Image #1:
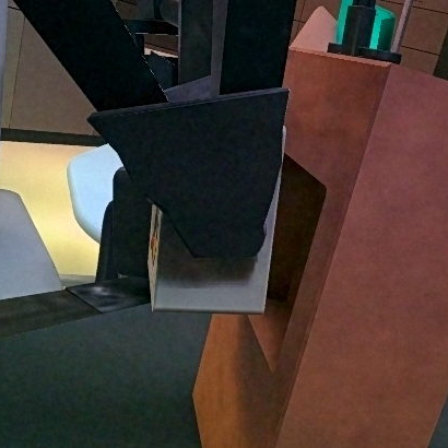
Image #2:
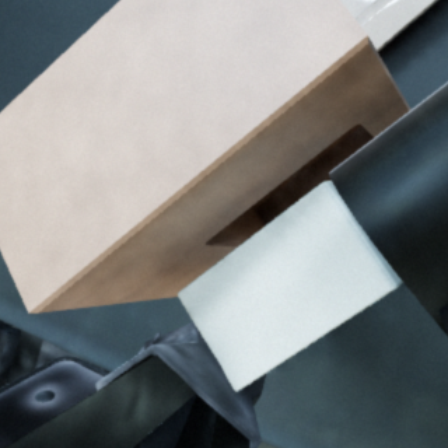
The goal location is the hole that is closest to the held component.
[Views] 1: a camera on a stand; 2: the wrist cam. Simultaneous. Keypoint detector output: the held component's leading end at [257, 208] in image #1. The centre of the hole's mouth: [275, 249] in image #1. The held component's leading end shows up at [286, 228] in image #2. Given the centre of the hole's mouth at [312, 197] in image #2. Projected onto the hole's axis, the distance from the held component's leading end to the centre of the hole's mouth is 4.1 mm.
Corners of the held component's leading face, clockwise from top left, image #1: [251, 120], [289, 126], [265, 317], [235, 267]
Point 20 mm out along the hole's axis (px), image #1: [182, 234]
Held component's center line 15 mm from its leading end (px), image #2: [325, 289]
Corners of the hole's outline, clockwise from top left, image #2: [202, 245], [358, 122], [397, 160], [280, 248]
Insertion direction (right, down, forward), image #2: [-0.54, -0.79, 0.27]
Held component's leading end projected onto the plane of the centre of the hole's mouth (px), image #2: [276, 213]
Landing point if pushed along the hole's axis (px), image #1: [275, 211]
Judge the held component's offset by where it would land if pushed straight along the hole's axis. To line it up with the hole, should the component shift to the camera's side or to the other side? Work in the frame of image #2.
the other side
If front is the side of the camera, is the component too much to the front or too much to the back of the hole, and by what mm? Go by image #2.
Too much to the front, 4.7 mm.
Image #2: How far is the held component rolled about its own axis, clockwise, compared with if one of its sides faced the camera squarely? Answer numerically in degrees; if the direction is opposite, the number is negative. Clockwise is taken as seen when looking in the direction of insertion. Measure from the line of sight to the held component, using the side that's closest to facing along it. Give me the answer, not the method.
-24
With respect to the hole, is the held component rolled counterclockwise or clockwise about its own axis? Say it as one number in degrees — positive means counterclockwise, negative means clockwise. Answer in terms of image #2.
7
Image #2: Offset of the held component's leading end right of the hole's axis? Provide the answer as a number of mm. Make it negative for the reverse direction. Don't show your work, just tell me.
-8.4
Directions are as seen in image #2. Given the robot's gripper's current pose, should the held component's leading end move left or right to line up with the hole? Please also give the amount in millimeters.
8.4 mm right
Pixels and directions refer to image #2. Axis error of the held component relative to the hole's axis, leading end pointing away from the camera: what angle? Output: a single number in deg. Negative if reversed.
-7
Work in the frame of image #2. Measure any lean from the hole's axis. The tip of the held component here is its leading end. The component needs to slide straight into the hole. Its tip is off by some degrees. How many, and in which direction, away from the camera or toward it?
7 degrees, toward the camera.
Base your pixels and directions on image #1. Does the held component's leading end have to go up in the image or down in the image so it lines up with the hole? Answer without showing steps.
Down
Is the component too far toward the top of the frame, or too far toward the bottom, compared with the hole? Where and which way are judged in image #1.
Too far toward the top
